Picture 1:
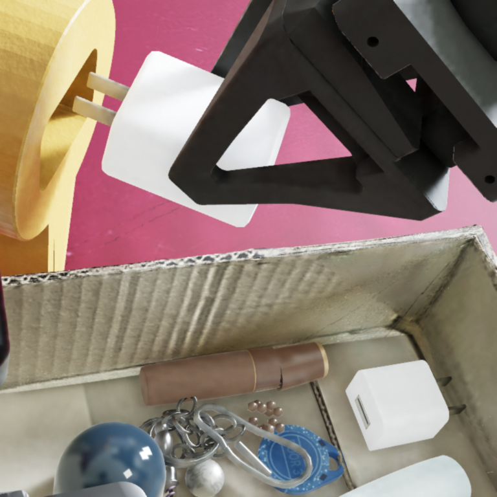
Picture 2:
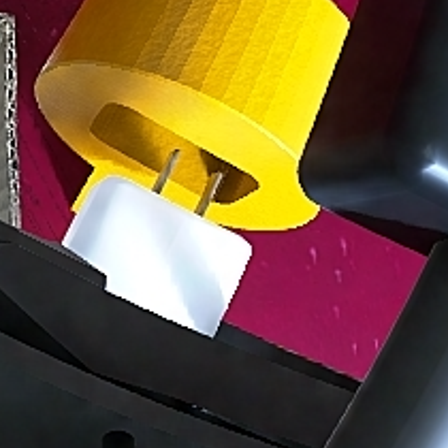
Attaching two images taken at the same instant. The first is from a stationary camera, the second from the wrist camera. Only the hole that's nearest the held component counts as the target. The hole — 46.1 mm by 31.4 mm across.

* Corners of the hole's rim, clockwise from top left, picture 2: [111, 96], [268, 184], [222, 208], [83, 131]
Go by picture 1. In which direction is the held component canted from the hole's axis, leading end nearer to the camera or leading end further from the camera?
Nearer
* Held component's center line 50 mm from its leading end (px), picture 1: [227, 150]
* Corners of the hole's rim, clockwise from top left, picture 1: [98, 40], [92, 109], [38, 200], [41, 131]
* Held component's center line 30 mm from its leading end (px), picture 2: [147, 265]
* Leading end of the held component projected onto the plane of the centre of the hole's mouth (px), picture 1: [76, 89]
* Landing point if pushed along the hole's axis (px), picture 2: [198, 157]
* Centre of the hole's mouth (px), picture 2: [171, 157]
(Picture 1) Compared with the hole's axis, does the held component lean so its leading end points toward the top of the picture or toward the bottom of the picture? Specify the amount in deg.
Up, 3 degrees
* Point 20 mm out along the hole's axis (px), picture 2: [140, 221]
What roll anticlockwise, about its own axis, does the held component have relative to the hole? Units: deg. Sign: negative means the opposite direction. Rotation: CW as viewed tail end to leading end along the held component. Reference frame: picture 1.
-1
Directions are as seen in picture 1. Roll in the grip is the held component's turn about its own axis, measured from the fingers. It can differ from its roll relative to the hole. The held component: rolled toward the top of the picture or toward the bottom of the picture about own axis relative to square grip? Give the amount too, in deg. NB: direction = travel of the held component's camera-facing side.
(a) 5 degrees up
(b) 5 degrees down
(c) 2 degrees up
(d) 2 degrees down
d
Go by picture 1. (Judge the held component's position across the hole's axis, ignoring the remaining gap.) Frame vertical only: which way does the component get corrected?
Toward the bottom
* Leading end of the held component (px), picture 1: [81, 90]
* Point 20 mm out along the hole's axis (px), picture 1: [127, 140]
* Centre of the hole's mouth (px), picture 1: [69, 119]
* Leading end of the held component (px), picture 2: [196, 162]
